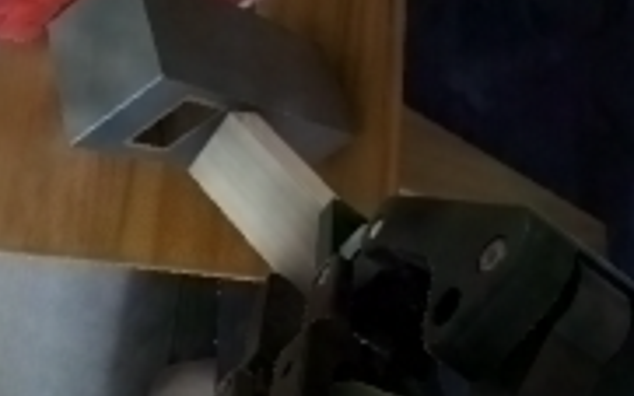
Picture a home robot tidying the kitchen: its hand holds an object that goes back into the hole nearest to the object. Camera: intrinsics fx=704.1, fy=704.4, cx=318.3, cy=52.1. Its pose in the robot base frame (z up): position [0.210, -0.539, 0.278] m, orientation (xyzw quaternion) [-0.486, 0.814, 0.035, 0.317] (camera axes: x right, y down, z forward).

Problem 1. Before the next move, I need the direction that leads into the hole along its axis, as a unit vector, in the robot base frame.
[1.00, 0.00, 0.00]

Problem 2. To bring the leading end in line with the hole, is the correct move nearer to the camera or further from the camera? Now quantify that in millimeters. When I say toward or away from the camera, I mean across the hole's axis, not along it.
Can't tell exactly from this view: probably between 14 mm nearer and 4 mm nearer. I'd look again from closer, or from another side.

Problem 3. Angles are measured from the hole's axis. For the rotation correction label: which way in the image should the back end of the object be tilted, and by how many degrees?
Left, 23°

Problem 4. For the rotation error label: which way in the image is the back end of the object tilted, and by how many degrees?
Right, 23°

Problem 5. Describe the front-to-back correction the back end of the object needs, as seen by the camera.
Leaning away from the camera

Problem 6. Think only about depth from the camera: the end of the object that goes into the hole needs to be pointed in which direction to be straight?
Toward the camera

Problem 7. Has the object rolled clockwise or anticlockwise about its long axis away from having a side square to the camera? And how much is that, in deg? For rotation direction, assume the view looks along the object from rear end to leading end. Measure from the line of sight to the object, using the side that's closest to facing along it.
25° anticlockwise

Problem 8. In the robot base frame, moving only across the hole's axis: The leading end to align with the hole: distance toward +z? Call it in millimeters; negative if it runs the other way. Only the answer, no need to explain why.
13

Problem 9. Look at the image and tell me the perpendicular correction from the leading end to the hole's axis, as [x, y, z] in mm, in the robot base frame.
[0.0, 5.5, 13.4]

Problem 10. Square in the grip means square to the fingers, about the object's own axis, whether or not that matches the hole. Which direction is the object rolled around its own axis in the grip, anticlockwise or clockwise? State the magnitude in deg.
1° anticlockwise

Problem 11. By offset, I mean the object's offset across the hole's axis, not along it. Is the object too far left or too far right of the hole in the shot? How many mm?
Right, 12 mm

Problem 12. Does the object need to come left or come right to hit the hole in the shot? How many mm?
Left, 12 mm
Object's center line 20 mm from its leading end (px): (261, 183)
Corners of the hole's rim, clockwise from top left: (129, 141), (186, 99), (221, 109), (165, 148)
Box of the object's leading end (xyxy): [186, 110, 256, 170]
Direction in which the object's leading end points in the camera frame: [-0.67, -0.60, 0.43]
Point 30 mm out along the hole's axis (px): (199, 214)
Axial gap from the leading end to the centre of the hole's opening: 6 mm
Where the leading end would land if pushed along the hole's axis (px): (216, 124)
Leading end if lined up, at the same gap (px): (180, 142)
